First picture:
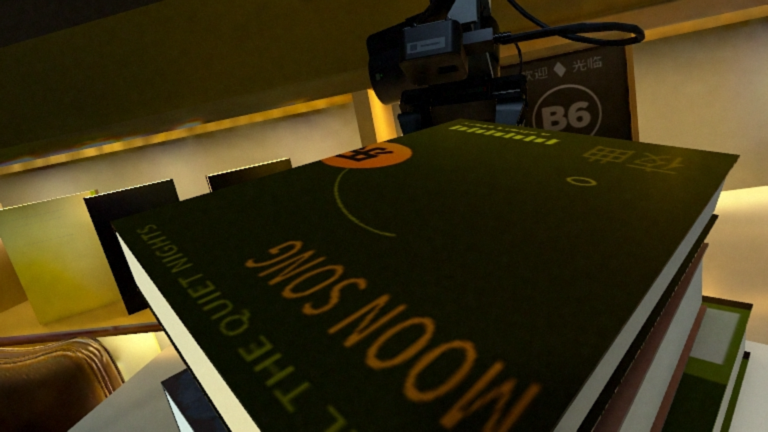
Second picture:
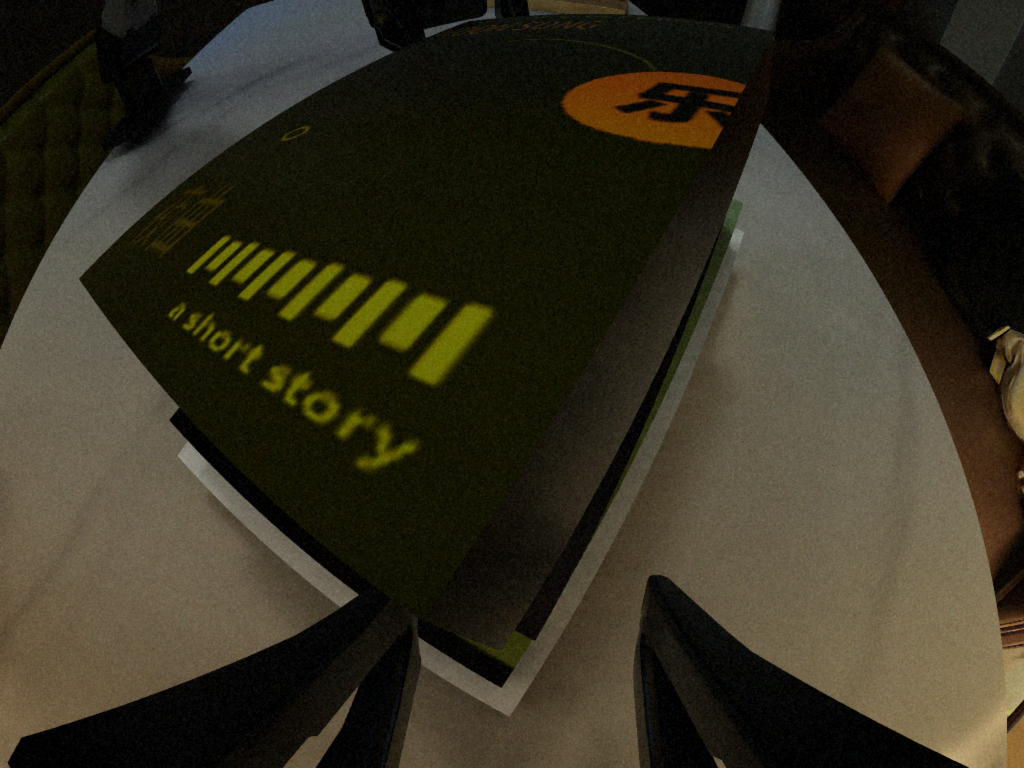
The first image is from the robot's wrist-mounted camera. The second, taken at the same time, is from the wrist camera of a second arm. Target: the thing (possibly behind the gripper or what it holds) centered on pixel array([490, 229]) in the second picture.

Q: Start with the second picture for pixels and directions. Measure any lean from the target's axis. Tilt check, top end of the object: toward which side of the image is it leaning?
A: Left
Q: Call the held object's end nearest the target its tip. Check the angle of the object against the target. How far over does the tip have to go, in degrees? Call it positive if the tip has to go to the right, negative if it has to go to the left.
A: -10°
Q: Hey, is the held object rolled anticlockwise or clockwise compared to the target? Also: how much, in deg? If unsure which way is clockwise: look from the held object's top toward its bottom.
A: Clockwise, 2°
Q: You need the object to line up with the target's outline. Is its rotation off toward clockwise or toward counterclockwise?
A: It's off toward clockwise.
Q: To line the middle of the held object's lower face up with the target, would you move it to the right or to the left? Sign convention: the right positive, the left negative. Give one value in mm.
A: 2
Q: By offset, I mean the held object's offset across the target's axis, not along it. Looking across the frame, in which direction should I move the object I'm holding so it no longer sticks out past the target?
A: To the right.
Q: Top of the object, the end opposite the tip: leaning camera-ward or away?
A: Away
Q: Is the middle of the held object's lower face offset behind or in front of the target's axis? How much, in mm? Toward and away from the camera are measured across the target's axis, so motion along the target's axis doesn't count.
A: 0 mm
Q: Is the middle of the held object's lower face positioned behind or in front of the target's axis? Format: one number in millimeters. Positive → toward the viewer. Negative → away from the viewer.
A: 0
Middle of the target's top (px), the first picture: [456, 306]
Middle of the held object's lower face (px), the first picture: [452, 251]
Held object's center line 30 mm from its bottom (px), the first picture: [454, 187]
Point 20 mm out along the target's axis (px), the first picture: [449, 266]
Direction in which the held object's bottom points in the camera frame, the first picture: [0.05, 0.90, 0.43]
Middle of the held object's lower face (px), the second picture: [481, 168]
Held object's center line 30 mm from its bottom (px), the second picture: [460, 81]
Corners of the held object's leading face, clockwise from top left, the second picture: [133, 342], [479, 71], [768, 98], [501, 650]
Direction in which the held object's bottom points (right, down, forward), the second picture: [0.17, 0.59, 0.79]
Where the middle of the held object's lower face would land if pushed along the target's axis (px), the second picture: [484, 230]
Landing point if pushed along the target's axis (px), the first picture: [460, 306]
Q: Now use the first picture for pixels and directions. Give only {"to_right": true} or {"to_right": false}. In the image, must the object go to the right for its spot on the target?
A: {"to_right": false}
